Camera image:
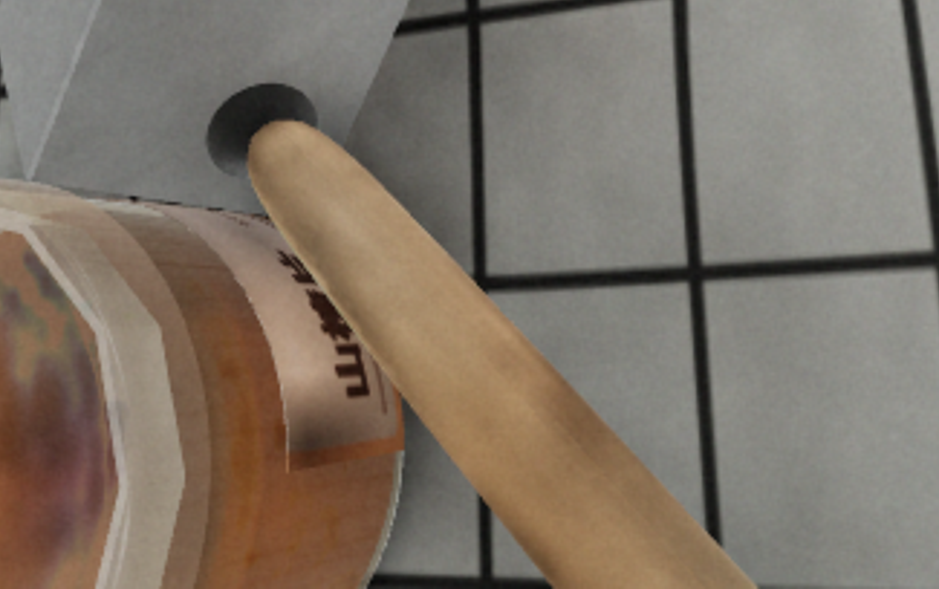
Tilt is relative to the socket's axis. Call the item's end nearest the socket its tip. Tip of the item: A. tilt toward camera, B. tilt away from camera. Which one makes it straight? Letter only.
B
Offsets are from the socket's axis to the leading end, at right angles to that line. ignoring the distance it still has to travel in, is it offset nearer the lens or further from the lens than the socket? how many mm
nearer the lens, 0.8 mm
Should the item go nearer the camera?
No
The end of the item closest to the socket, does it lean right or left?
It leans left.
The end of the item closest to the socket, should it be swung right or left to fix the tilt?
It should be swung right.
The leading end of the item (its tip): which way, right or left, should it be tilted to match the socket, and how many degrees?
Right, 10.1°
